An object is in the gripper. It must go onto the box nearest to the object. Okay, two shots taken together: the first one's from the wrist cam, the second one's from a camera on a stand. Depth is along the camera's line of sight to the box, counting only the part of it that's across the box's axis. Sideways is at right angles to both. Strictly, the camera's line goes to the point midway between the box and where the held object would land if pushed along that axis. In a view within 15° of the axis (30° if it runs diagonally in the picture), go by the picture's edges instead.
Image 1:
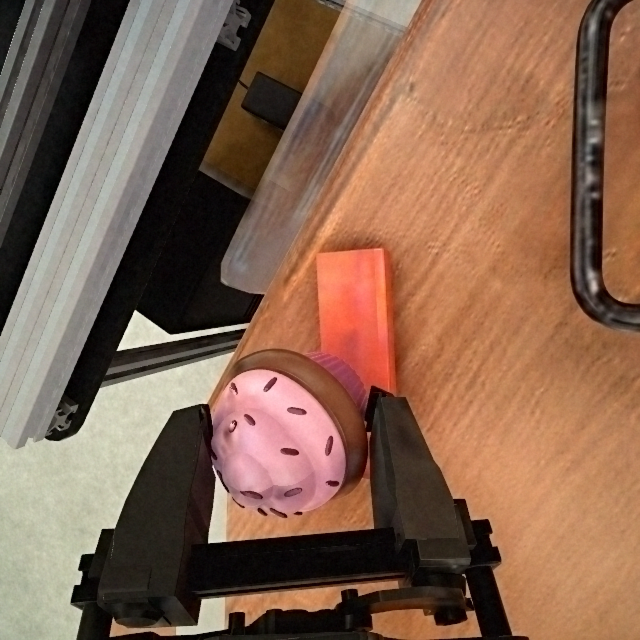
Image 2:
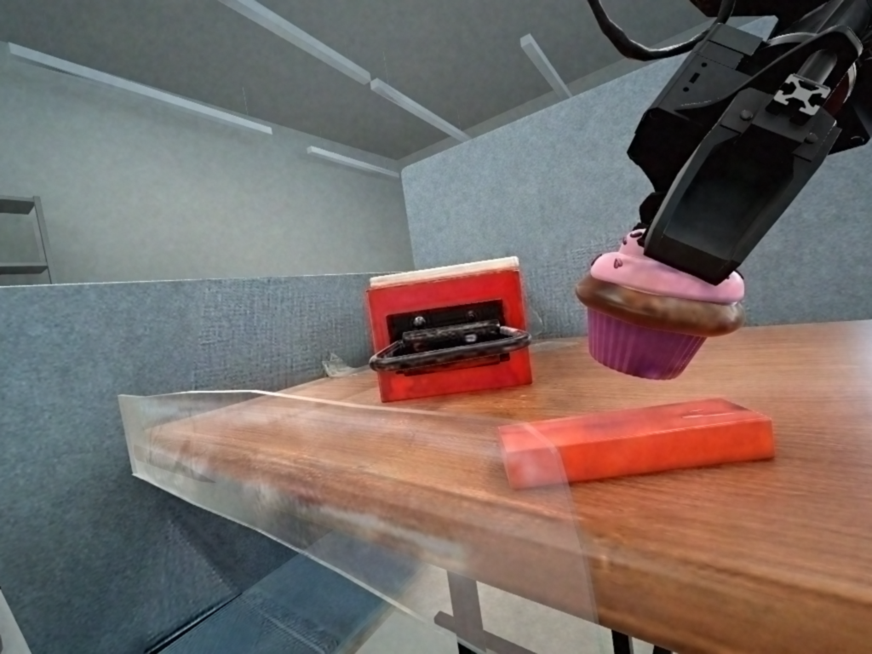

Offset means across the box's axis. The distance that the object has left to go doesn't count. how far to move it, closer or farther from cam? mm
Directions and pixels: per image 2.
farther, 2 mm

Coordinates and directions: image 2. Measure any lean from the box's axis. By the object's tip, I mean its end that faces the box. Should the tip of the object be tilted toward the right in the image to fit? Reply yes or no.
yes

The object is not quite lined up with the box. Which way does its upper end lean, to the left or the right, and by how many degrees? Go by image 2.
To the right, 19°

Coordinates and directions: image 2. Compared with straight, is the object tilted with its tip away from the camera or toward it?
It's tilted with its tip away from the camera.

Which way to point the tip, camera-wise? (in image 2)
Toward the camera.

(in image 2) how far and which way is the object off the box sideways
6 mm right
